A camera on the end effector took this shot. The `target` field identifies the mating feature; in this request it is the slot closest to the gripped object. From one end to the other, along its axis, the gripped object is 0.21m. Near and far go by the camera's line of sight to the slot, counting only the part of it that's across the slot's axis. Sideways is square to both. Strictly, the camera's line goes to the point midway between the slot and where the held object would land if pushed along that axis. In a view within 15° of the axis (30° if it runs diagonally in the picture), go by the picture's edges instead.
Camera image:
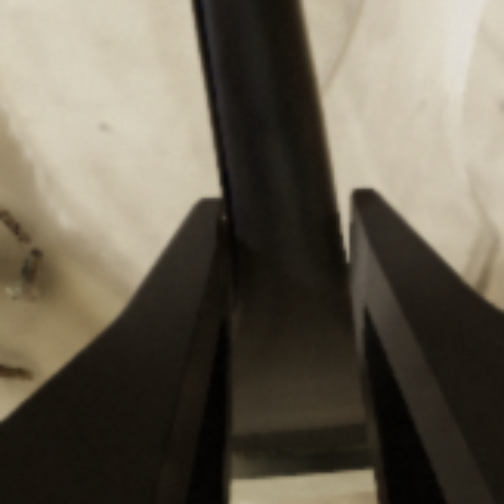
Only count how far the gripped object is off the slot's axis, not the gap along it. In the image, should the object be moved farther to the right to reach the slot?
Yes
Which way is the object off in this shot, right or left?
It's off to the left.
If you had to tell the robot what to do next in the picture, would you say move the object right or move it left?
I'd say move it right.
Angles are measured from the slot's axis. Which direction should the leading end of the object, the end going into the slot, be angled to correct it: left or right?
right
